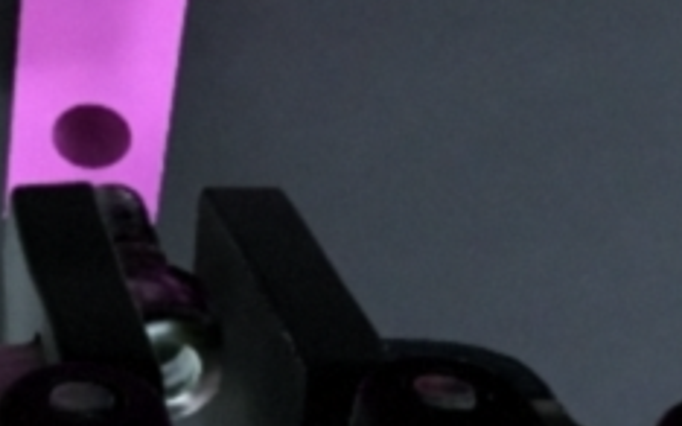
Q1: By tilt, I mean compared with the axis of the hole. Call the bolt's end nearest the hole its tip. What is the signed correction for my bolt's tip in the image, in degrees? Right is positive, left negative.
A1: 14°
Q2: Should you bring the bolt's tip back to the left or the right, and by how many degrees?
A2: The right, 14°
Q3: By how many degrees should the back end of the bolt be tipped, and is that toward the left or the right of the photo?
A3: 14°, toward the left.
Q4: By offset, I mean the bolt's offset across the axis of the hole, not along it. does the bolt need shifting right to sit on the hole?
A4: no
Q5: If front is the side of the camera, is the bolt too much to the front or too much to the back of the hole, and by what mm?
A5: Too much to the front, 4 mm.
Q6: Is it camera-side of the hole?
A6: Yes.
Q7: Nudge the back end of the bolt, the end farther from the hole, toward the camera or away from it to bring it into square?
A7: Away from it
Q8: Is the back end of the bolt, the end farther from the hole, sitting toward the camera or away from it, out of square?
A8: Toward the camera
